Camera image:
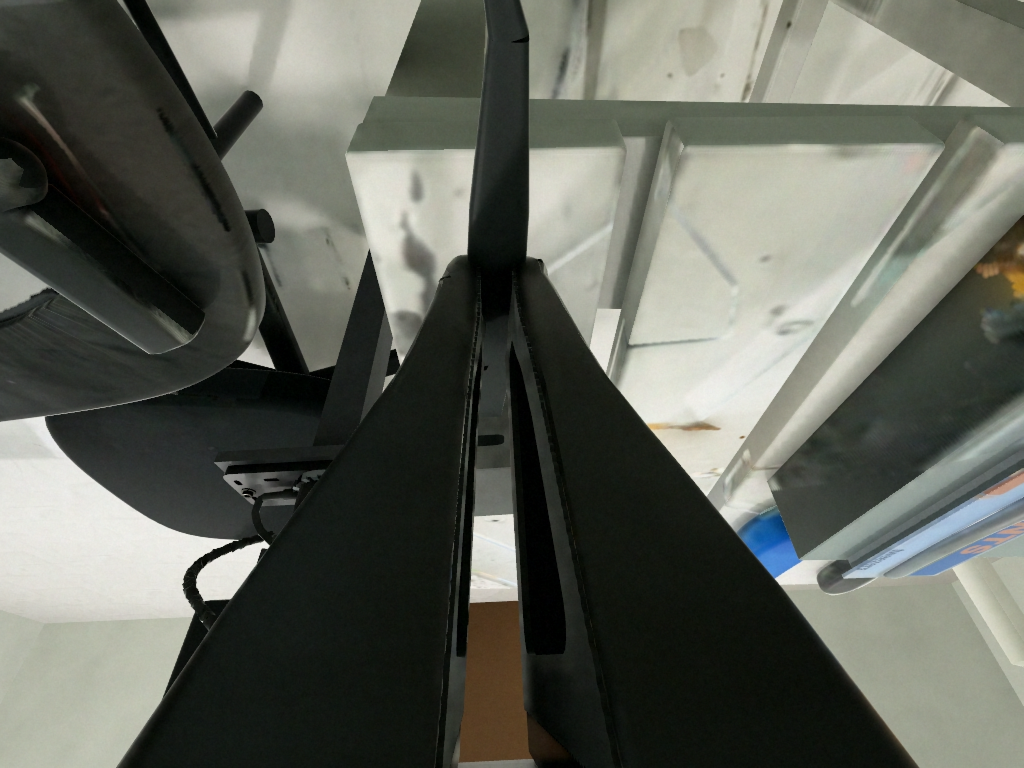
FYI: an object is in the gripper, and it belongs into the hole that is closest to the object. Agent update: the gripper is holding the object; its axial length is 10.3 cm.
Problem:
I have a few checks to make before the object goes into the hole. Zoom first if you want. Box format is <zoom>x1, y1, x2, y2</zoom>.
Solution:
<zoom>400, 340, 560, 500</zoom>
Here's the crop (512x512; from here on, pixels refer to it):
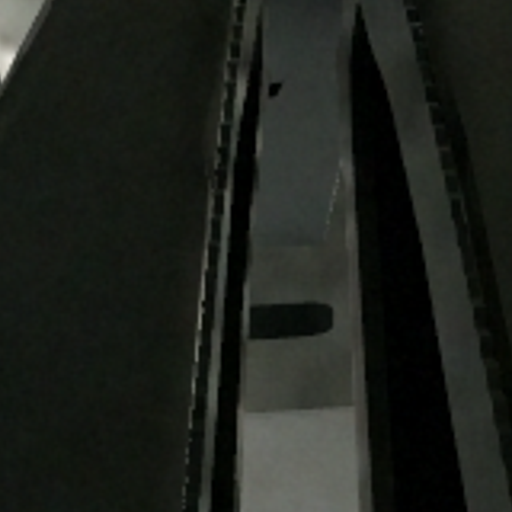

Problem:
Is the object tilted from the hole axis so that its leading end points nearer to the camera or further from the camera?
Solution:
further

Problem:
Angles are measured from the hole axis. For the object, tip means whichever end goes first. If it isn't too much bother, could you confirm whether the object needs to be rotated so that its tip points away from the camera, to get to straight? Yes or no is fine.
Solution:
No

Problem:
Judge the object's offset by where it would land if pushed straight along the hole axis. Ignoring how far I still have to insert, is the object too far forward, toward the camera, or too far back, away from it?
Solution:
It's too far back.

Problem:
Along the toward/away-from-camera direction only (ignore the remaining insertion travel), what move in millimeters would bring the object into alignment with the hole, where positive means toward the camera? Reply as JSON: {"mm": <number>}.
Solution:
{"mm": 3}

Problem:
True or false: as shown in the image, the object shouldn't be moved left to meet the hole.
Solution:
False
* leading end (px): [282, 235]
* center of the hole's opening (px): [277, 321]
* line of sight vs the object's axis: 27°
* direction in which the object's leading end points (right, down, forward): [-0.06, 0.51, 0.86]

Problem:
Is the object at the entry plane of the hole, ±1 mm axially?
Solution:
no
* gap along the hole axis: 7 mm
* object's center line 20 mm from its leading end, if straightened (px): [251, 74]
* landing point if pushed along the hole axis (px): [292, 285]
